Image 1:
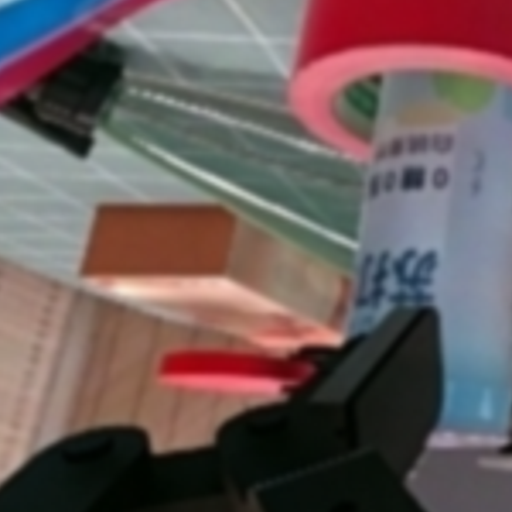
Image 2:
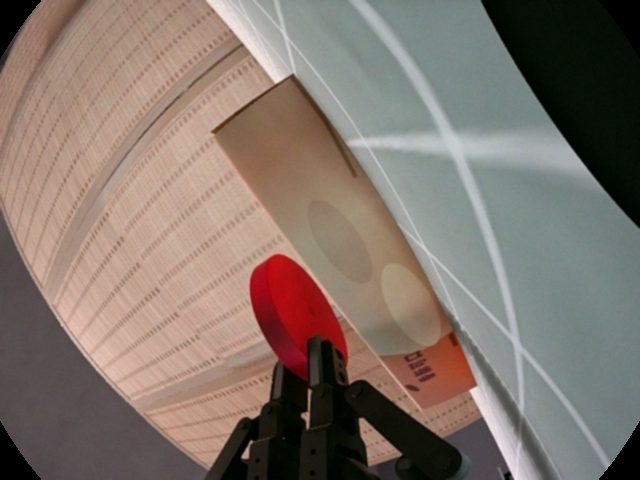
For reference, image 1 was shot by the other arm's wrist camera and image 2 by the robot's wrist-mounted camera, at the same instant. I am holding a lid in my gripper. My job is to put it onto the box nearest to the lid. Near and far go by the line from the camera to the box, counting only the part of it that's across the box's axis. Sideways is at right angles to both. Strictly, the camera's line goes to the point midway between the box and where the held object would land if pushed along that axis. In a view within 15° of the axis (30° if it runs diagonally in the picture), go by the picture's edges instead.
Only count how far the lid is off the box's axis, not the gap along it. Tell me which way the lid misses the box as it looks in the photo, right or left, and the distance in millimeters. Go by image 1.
Right, 2.5 millimeters
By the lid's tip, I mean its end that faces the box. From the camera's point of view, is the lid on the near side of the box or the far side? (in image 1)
The far side.
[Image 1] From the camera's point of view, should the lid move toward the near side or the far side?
Toward the near side.
